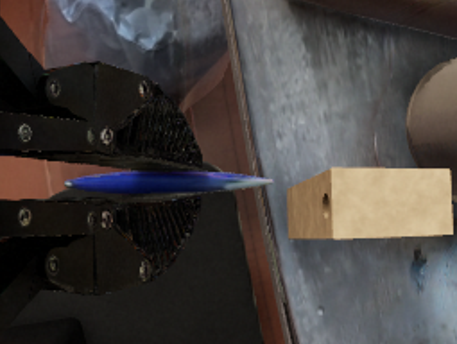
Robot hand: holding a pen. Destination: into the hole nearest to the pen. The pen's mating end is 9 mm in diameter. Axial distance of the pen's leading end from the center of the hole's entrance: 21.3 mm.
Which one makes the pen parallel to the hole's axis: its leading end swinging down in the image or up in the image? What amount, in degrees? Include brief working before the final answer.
Leading end at (273, 181)
50 mm back along its center line: (149, 182)
If it were straight, that would be at (147, 181)
The difference has a component of 0.5 px down in the image
At about 2.55 px/mm, that's 0.5 / 2.55 = 0.2 mm
Its tail end leans asin(0.2 / 50) = 0° that way
Answer: 0°
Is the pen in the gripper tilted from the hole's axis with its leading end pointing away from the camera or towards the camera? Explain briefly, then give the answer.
If it were straight, the pen would be seen about 80° from end-on
It's seen about 85° from end-on
Its tail end leans 85 - 80 = 5° away from the camera, so its leading end points towards the camera
Answer: Towards
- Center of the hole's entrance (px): (325, 205)
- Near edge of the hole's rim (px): (329, 205)
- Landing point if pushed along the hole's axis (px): (324, 181)
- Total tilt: 5°
